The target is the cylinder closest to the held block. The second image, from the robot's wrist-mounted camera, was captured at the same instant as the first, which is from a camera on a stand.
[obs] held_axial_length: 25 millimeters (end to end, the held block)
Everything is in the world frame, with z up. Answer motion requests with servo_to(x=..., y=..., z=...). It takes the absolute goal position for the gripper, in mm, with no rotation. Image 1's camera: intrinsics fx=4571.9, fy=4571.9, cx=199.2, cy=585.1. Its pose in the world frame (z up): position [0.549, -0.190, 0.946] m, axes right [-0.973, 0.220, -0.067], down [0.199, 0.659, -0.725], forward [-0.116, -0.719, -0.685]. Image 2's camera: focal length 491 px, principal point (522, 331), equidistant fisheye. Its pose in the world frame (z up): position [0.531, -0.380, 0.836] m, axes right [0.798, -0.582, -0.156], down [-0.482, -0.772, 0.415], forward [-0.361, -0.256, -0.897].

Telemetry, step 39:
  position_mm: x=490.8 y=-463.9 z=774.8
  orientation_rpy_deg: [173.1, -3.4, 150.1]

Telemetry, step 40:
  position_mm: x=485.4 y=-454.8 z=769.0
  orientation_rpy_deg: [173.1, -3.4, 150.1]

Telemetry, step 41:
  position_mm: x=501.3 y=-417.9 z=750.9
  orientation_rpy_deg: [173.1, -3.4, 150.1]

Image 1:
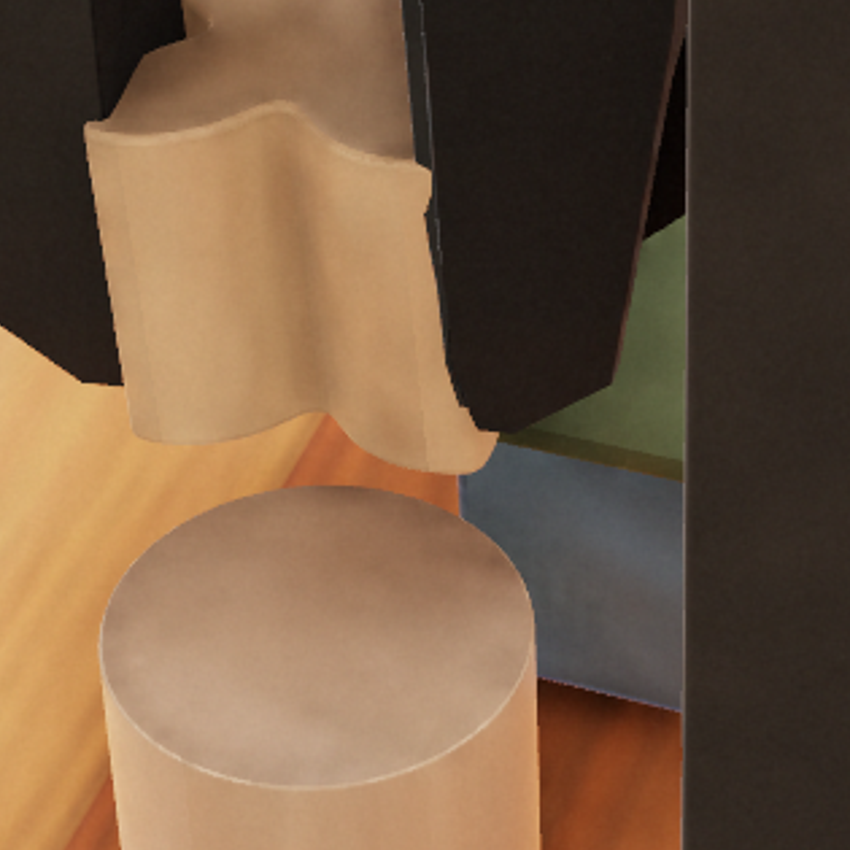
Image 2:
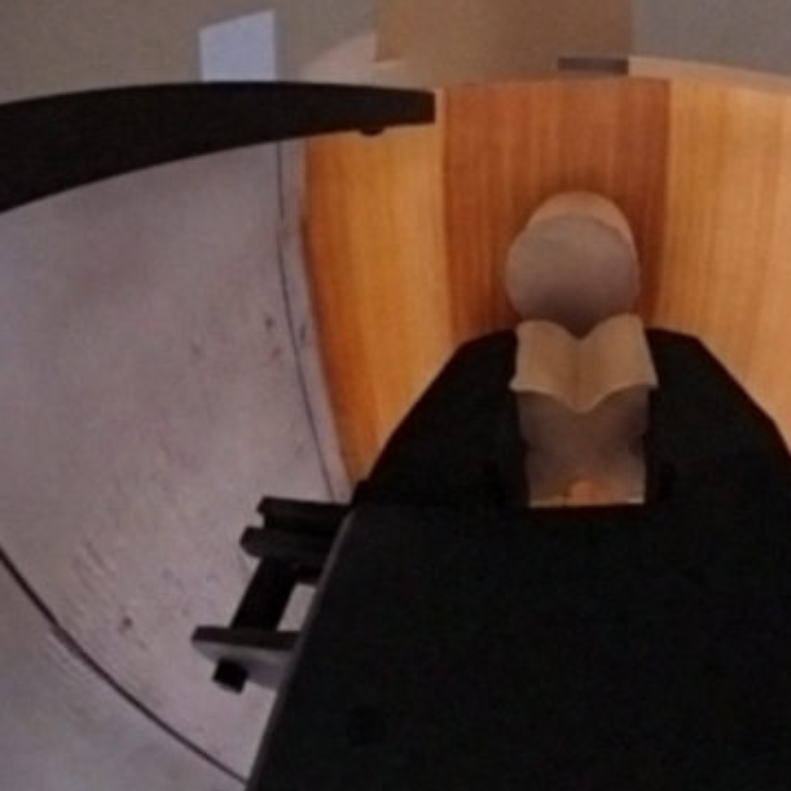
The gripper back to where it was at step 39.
servo_to(x=490.8, y=-463.9, z=774.8)
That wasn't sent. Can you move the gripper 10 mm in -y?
servo_to(x=501.3, y=-427.9, z=750.9)
